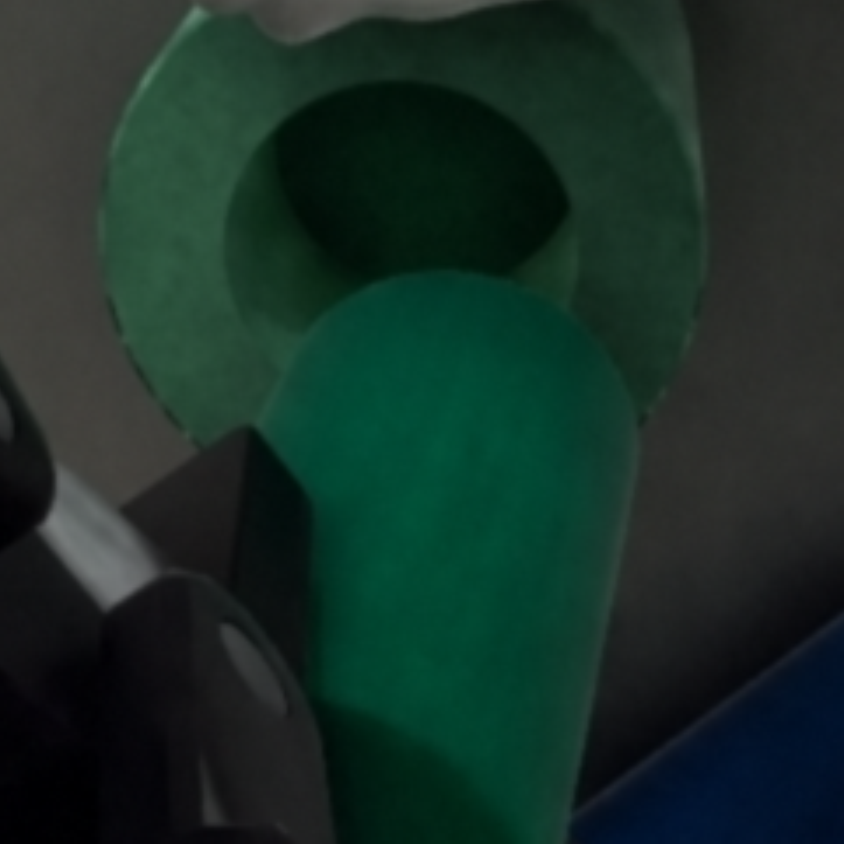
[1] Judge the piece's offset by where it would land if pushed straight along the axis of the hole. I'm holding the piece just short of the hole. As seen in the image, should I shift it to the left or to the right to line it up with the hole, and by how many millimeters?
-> To the left, 7.6 mm

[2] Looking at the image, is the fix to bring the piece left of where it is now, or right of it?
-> The fix is to bring it left.

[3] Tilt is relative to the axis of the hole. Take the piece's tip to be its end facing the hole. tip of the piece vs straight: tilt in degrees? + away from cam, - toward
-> -5°

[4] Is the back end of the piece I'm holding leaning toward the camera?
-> No.

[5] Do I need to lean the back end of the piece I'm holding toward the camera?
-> Yes.

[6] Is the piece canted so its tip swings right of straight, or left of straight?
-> Right

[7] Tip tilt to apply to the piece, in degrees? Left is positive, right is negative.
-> +4°

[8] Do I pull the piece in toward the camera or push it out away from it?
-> Pull it in toward the camera, 7.2 mm.

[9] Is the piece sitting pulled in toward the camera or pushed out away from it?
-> Pushed out away from the camera, 7.2 mm.
